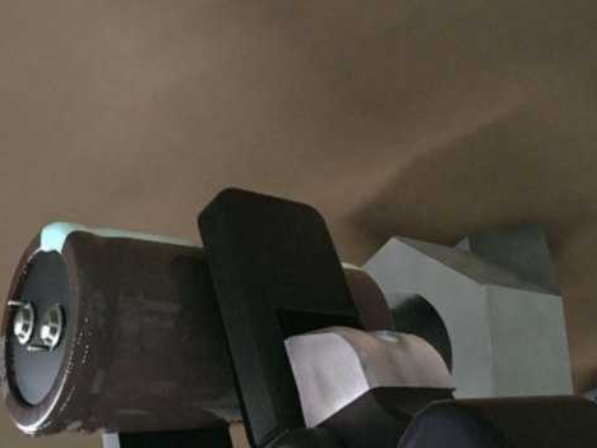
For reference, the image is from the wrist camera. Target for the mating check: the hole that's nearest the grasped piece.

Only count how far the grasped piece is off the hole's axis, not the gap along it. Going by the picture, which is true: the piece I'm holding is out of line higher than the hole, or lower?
higher
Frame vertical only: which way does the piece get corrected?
Toward the bottom
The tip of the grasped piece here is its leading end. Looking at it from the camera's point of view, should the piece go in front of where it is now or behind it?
behind
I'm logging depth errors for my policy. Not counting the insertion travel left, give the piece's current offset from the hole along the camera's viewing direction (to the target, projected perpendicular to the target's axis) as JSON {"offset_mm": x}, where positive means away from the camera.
{"offset_mm": -13.2}
